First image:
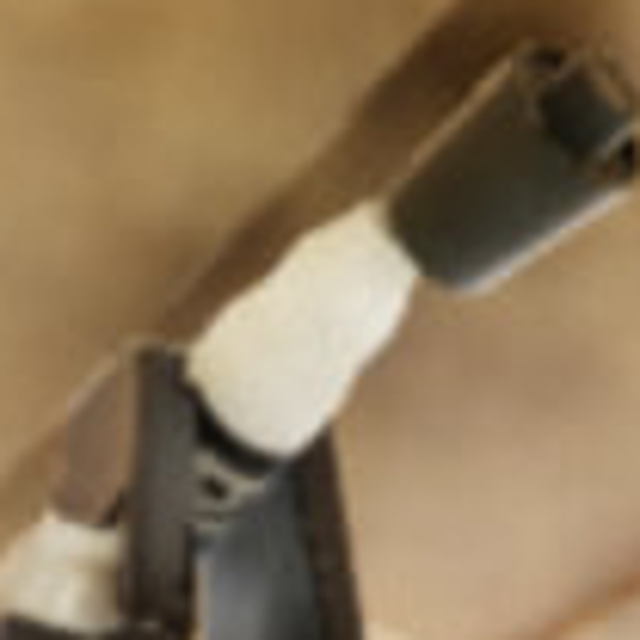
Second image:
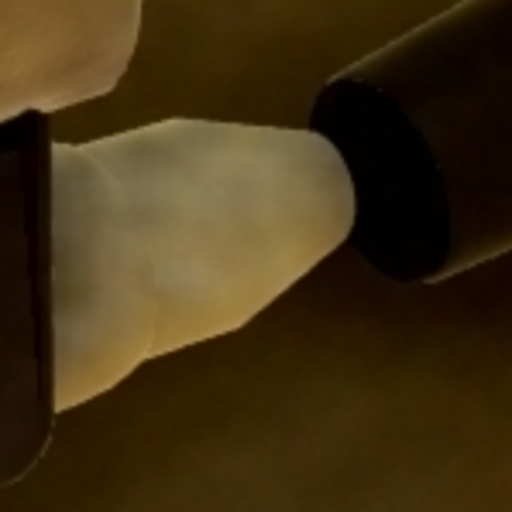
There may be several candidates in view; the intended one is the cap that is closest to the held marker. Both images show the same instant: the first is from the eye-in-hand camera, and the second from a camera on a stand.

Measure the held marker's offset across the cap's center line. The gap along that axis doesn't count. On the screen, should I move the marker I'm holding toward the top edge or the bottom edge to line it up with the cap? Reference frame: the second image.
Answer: bottom
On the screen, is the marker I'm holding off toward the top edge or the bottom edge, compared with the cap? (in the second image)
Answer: top
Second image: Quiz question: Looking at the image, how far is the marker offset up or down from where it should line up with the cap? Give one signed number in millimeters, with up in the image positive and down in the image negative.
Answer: +1 mm
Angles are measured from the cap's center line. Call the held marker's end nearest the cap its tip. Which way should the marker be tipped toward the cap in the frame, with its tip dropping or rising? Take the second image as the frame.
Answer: rising
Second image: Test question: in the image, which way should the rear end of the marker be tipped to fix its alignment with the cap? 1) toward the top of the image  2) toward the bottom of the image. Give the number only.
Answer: 2
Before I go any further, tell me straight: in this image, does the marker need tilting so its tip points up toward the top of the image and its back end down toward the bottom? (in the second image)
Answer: Yes
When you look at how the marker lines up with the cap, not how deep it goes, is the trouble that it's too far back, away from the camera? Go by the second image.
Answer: Yes
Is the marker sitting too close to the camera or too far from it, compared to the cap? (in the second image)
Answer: Too far
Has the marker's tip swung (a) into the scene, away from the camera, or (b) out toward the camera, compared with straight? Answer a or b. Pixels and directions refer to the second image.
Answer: a
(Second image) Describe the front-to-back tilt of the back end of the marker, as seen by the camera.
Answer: Leaning toward the camera
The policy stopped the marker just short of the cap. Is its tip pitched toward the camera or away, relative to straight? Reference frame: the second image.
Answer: Its tip is pitched away from the camera.
